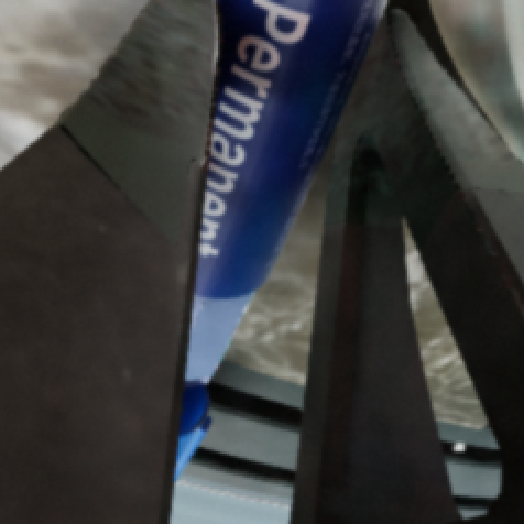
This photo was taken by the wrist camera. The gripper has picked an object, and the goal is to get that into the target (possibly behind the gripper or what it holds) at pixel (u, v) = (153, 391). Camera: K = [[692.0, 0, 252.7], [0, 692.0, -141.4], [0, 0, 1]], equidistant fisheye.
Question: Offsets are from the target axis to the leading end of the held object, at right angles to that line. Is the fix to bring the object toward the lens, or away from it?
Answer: Toward the lens, 2.4 mm.

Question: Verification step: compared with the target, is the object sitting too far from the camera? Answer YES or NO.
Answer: YES
